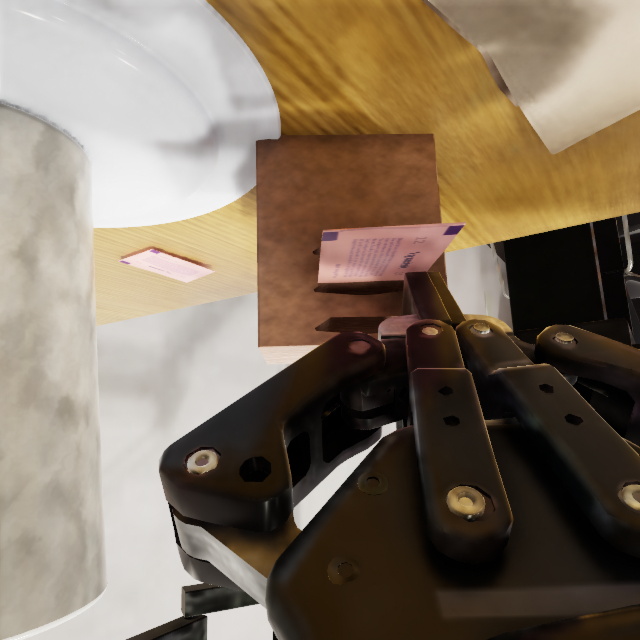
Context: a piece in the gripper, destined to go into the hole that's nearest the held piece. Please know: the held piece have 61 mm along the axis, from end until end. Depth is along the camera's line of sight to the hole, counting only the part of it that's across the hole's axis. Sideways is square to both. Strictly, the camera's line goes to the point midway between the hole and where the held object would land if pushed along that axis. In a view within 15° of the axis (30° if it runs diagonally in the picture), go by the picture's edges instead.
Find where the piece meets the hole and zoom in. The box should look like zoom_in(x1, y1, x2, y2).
zoom_in(260, 160, 440, 340)
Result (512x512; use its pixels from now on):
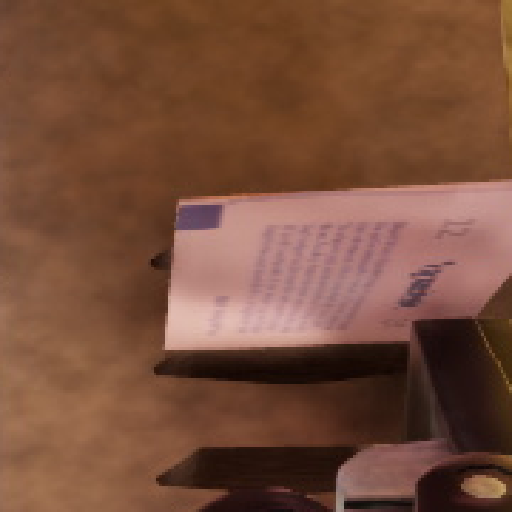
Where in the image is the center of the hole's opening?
[306, 360]
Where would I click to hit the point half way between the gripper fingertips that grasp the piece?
[451, 387]
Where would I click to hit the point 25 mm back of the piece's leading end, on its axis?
[334, 296]
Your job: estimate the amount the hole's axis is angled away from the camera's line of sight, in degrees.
17
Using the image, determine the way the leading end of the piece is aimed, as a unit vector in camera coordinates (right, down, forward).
[0.00, 0.13, 0.99]
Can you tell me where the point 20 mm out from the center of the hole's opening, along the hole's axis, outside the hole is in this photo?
[329, 312]
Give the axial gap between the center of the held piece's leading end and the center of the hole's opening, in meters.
0.007
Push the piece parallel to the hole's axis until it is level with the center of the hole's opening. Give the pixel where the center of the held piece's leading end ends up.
[303, 360]
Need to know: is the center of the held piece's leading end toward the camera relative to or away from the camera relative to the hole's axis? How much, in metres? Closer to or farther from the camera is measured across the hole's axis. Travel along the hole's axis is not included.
0.000 m
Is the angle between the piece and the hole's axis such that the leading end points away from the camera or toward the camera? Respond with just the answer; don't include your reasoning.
Away
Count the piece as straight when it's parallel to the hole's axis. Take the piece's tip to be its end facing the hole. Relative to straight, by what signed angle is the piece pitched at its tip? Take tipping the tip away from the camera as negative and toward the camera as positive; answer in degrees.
-5°
